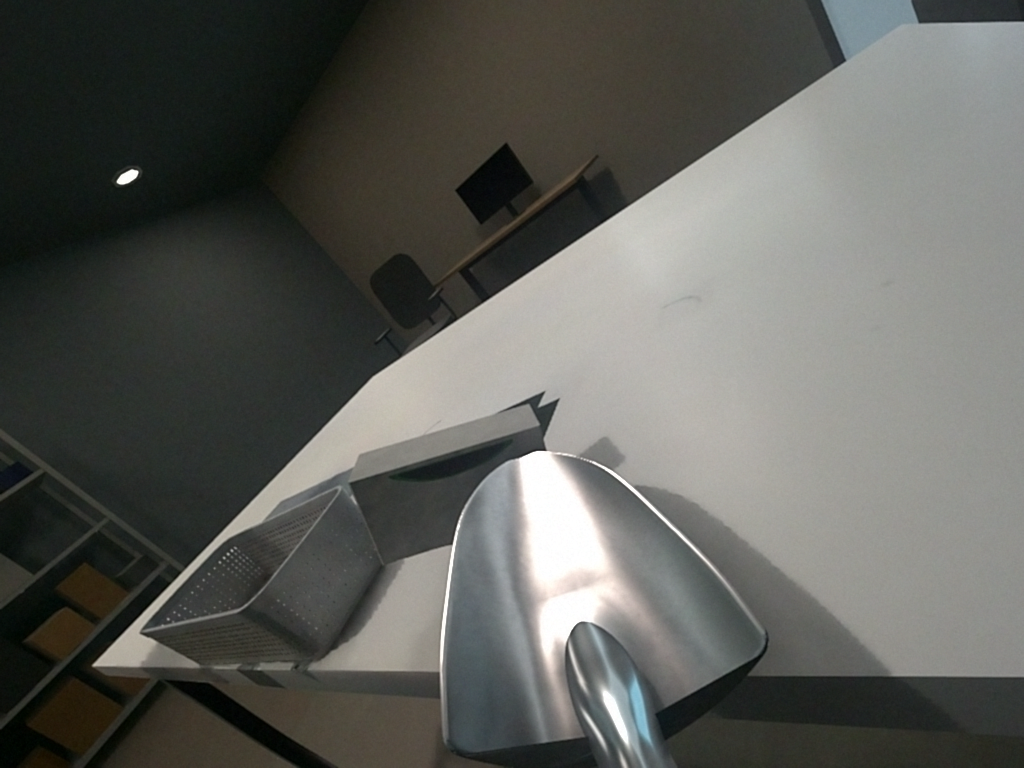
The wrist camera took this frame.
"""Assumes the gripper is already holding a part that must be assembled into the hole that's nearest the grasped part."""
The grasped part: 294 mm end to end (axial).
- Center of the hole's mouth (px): (453, 466)
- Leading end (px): (521, 456)
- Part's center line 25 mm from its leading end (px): (531, 483)
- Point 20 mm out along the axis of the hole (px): (454, 485)
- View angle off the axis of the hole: 26 deg
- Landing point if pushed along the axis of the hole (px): (517, 445)
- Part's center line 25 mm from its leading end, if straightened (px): (530, 481)
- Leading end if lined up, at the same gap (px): (454, 478)
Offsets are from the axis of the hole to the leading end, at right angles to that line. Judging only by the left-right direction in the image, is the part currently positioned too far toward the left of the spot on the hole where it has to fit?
No
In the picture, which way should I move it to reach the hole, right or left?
left
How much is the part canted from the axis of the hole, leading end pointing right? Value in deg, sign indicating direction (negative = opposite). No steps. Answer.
-1
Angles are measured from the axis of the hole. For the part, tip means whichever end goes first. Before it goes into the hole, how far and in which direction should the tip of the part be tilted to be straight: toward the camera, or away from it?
2° away from the camera
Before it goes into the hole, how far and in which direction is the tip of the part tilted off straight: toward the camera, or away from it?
2° toward the camera
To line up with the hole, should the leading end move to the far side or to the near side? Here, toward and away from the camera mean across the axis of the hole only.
Far side
